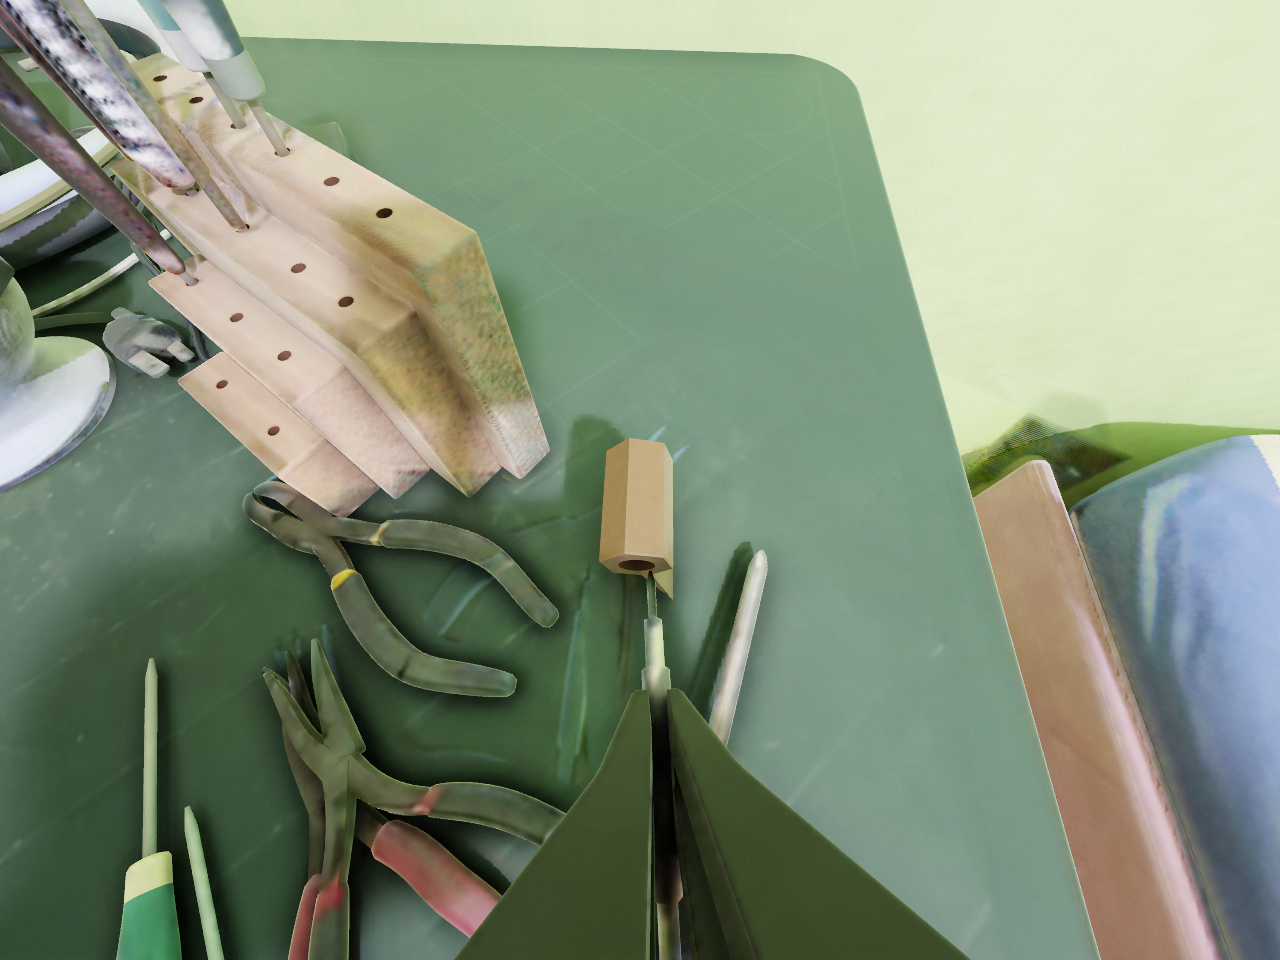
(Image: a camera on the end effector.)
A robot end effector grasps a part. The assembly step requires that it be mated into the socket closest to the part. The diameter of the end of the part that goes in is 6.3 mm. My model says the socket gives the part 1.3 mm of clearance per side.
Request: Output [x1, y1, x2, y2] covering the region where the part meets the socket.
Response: [540, 530, 730, 720]
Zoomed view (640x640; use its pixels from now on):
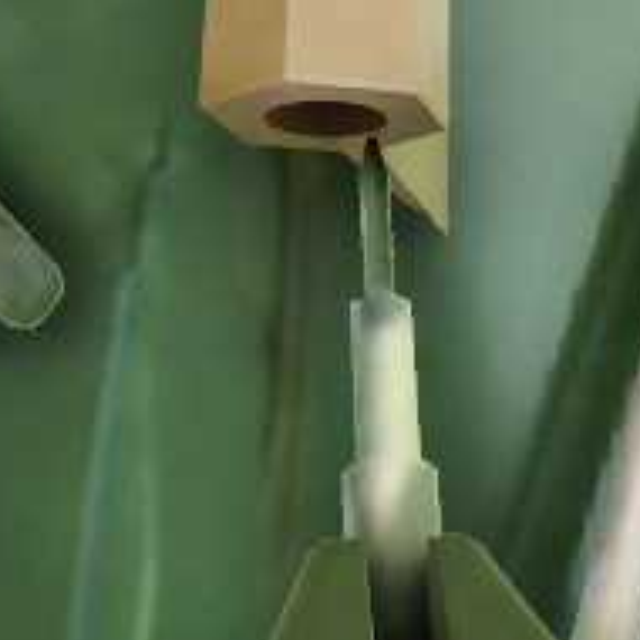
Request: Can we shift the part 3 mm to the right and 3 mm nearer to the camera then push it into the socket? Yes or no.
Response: No. That move goes the wrong way. Swing the part's rear end 4° to the left, pivoting on its leading end. Move the part 3 mm to the left and 3 mm nearer to the camera. Then push it straight in.
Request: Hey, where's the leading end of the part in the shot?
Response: [371, 138]
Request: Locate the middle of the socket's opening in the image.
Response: [325, 119]
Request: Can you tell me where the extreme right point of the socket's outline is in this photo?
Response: [388, 121]
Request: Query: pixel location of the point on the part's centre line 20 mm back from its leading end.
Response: [386, 422]
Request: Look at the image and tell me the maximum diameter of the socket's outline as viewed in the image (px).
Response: 125
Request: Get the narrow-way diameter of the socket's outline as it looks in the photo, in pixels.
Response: 37
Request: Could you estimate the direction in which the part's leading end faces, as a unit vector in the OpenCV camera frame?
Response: [-0.04, -0.88, 0.48]
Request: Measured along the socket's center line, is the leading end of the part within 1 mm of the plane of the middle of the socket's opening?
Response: yes
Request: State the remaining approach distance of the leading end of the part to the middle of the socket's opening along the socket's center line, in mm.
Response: 0 mm
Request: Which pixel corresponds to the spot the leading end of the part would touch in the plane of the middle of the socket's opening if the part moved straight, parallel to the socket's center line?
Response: [371, 133]
